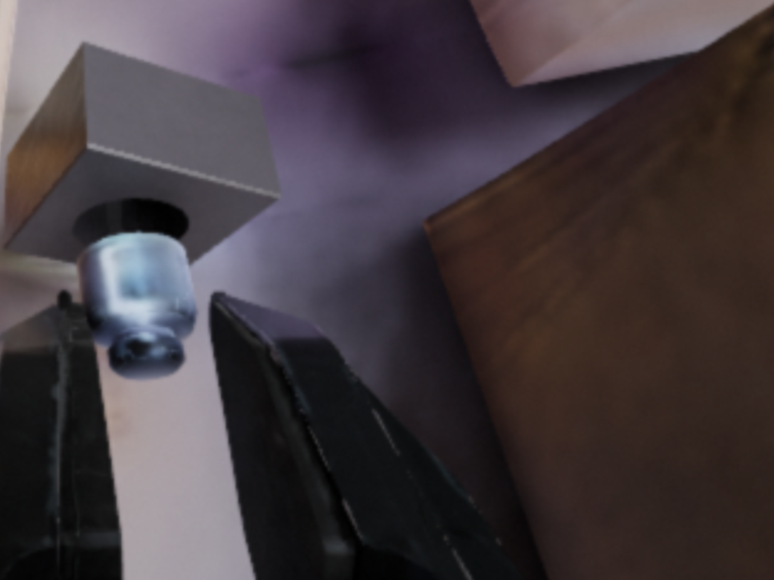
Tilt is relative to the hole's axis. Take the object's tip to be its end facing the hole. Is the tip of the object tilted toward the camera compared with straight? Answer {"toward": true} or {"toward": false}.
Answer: {"toward": false}

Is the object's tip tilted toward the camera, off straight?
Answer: No.

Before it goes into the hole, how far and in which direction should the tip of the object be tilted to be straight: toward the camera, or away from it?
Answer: 3° toward the camera

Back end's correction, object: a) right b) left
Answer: b

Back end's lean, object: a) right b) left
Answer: a

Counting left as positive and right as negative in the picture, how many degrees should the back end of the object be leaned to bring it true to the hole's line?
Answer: 4°
